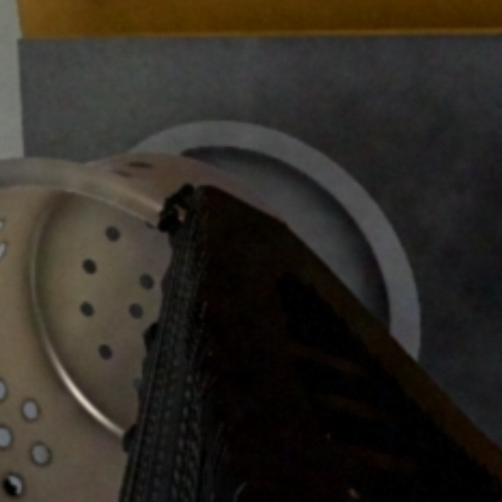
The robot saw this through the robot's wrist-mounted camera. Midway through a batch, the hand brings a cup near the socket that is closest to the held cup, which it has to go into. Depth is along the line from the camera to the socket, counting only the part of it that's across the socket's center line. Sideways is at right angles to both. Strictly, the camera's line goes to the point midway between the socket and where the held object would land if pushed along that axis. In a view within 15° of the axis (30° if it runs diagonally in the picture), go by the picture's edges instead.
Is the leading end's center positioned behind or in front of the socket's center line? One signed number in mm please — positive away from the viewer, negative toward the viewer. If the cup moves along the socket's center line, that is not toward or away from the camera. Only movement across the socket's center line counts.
-6
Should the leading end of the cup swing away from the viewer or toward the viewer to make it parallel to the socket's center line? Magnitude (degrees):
away, 0.4 degrees
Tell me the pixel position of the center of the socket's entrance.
(229, 298)
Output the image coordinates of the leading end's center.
(169, 311)
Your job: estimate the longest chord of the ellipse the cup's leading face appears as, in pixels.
341 px
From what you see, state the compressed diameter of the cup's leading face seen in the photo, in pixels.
275 px
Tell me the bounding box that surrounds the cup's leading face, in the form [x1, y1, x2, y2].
[32, 150, 337, 464]
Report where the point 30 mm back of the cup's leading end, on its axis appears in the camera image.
(83, 408)
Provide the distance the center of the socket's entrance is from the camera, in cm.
15.5 cm
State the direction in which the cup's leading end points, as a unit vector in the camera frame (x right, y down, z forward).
[0.41, -0.17, 0.90]
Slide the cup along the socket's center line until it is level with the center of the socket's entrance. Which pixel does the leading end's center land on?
(226, 257)
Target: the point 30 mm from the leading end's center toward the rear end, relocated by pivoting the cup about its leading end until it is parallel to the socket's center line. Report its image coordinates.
(76, 397)
